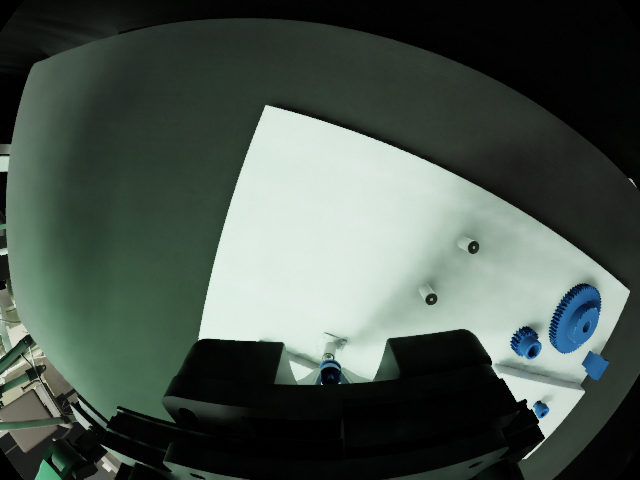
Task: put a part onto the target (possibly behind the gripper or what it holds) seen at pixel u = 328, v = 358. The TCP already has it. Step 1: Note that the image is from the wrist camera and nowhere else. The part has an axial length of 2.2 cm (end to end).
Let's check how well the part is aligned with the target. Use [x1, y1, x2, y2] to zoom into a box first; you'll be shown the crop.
[270, 320, 370, 420]
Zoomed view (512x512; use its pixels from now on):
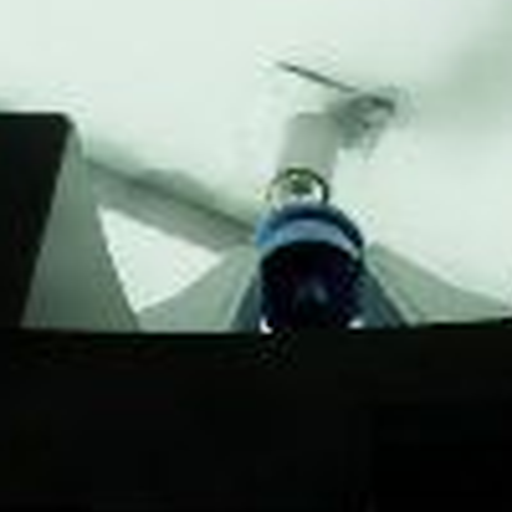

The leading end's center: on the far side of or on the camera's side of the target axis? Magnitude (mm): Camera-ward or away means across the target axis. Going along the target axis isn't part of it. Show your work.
Leading end at (308, 251), target at (298, 197)
Gap along the axis ≈ 6.6 mm
Pushed straight on, it lands at (314, 222)
Its miss has a component of 21.6 px away from the camera
Scale that way ≈ 6.06 px/mm
Offset = 21.6 / 6.06 = 3.6 mm
Answer: 3.6 mm to the far side

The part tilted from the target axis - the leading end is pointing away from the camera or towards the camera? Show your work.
If it were straight, the part would be seen about 38° from end-on
It's seen about 19° from end-on
Its tail end leans 38 - 19 = 19° towards the camera, so its leading end points away from the camera
Answer: Away

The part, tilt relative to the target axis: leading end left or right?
Left
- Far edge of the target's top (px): (293, 222)
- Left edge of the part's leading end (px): (251, 241)
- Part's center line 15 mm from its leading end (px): (309, 292)
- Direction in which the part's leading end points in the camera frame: [0.03, 0.16, 0.99]
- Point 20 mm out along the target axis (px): (277, 290)
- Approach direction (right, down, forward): [0.15, -0.16, 0.98]
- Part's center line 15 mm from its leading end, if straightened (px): (293, 325)
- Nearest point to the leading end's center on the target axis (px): (291, 226)
